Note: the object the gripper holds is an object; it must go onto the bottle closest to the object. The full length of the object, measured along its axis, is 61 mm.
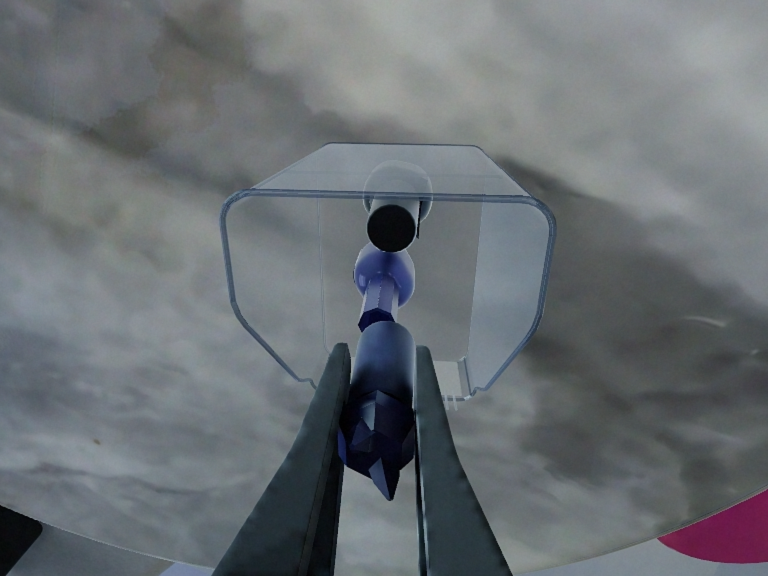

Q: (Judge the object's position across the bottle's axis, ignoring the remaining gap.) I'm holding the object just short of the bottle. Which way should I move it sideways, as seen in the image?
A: Left.
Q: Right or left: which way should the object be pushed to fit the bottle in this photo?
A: It should be pushed to the left.
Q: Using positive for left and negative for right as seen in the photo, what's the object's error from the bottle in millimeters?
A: -4.8 mm
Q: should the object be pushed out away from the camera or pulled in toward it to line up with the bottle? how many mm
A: pushed out away from the camera, 4.9 mm
